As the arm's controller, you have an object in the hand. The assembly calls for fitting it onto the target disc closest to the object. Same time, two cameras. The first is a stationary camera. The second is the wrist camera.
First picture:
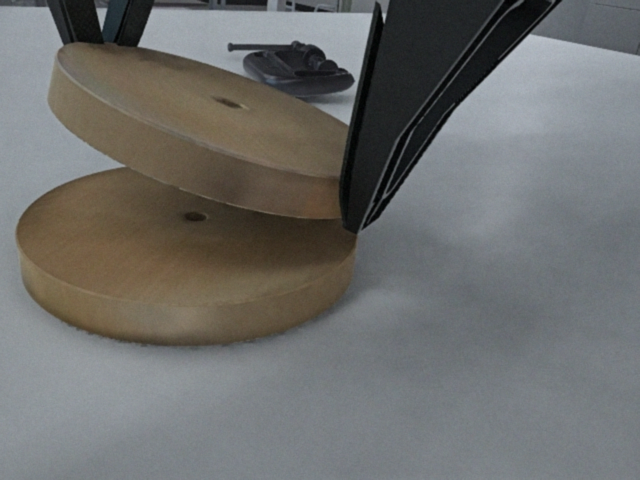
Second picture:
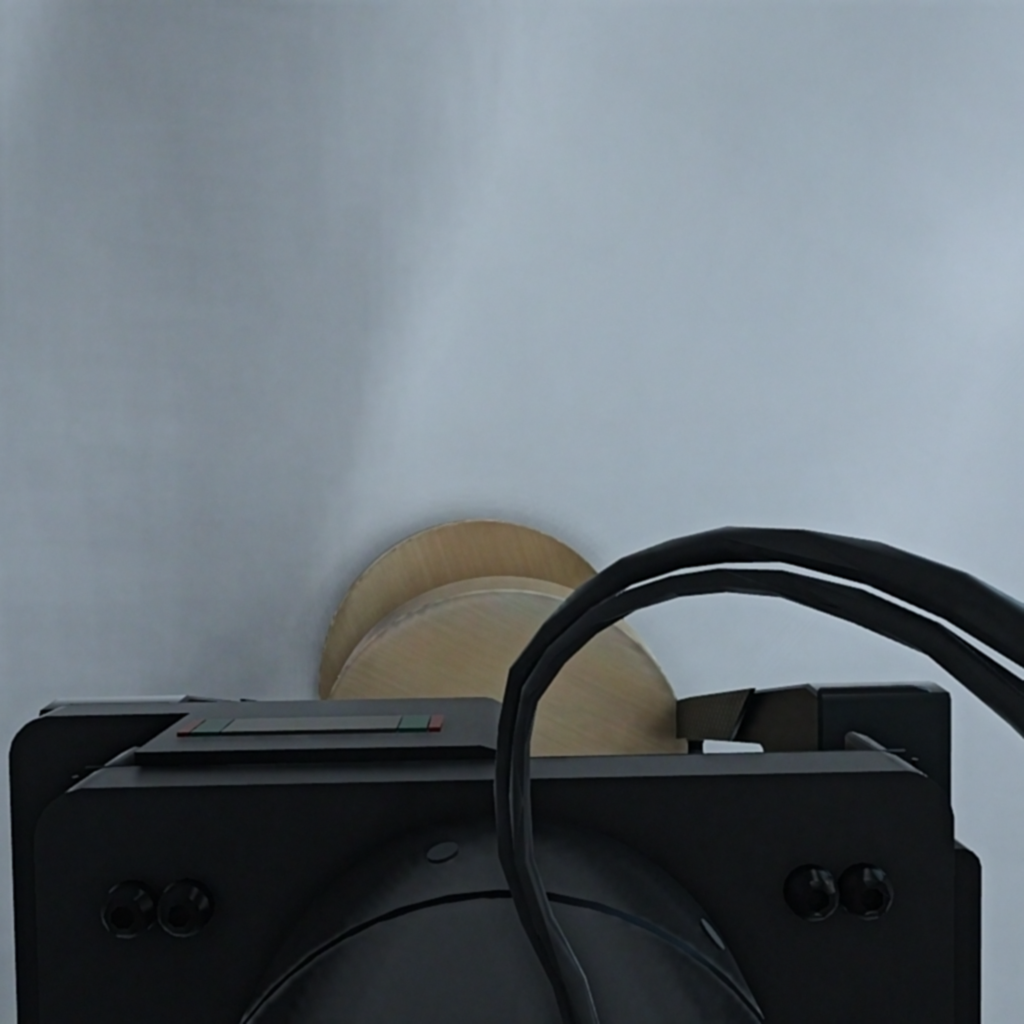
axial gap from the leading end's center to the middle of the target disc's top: 18.8 mm
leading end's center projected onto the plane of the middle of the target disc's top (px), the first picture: x=220, y=202
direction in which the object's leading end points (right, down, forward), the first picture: [-0.35, 0.86, 0.37]
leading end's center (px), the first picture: x=221, y=140
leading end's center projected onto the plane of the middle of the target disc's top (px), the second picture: x=488, y=720
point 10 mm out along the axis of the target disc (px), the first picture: x=196, y=182
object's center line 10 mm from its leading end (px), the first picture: x=232, y=107
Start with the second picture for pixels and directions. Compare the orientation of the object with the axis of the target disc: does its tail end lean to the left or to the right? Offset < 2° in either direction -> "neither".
left
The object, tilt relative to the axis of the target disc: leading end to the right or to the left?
right
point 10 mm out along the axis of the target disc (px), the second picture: x=490, y=689
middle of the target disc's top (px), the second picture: x=484, y=679
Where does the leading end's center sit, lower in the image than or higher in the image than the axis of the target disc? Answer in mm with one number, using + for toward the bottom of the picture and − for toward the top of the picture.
+11.8
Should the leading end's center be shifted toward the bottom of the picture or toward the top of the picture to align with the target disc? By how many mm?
11.8 mm up
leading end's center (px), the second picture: x=502, y=744
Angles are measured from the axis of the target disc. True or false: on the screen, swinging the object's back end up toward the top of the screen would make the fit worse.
False
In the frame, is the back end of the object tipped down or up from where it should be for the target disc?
down
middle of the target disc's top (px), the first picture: x=196, y=215
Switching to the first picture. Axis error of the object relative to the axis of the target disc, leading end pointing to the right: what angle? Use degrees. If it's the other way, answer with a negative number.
-15
